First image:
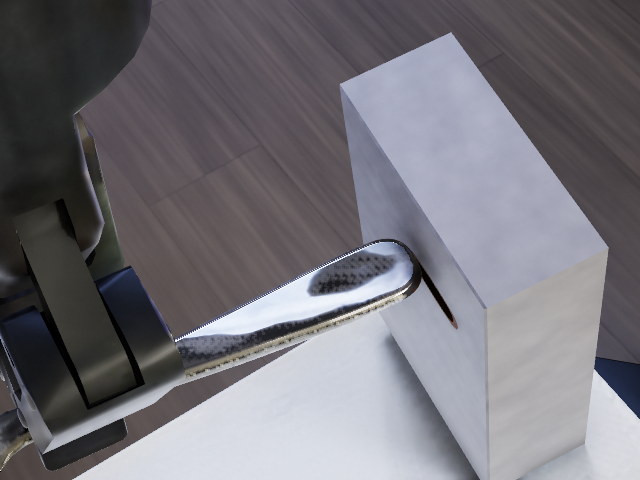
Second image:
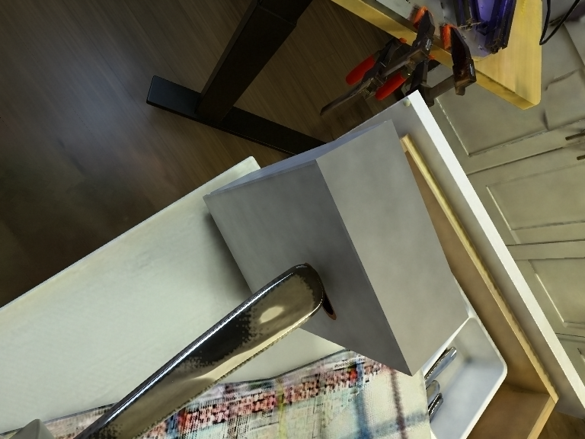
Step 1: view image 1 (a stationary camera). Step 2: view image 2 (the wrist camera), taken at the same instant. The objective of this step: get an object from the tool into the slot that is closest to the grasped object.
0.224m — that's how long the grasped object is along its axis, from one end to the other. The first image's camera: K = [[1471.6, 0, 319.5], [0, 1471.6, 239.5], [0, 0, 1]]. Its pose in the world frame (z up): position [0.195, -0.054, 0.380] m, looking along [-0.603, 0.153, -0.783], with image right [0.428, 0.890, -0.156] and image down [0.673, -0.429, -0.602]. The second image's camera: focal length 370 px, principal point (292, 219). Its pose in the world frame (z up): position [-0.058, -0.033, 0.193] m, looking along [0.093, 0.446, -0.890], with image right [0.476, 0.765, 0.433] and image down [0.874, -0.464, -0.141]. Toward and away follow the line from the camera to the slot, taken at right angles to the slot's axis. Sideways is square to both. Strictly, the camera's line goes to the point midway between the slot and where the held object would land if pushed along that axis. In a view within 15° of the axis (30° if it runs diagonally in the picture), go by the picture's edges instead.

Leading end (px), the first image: (415, 257)
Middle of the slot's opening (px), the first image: (433, 289)
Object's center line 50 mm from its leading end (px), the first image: (239, 335)
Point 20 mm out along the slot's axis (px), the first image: (365, 323)
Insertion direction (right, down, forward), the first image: [0.89, -0.43, 0.15]
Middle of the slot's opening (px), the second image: (319, 291)
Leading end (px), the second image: (319, 278)
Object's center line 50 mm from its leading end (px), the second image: (199, 367)
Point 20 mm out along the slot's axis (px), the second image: (279, 322)
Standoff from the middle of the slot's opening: 1.1 mm
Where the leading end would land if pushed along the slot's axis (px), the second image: (322, 277)
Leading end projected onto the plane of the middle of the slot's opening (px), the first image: (419, 256)

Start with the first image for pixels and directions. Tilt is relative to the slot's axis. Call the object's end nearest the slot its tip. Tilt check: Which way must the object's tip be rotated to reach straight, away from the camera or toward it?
The tip must be rotated 2° toward the camera.

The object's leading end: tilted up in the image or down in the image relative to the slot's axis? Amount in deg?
Down, 2 degrees

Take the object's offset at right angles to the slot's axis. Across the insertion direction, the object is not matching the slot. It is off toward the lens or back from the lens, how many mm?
Toward the lens, 2.6 mm.

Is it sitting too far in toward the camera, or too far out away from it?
Too far in toward the camera

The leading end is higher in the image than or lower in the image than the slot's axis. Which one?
Higher

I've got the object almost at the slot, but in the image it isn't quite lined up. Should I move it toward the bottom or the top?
bottom

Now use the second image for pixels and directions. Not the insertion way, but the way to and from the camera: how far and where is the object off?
9.2 mm too close to the camera

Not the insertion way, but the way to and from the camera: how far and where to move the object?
9.2 mm farther from the camera
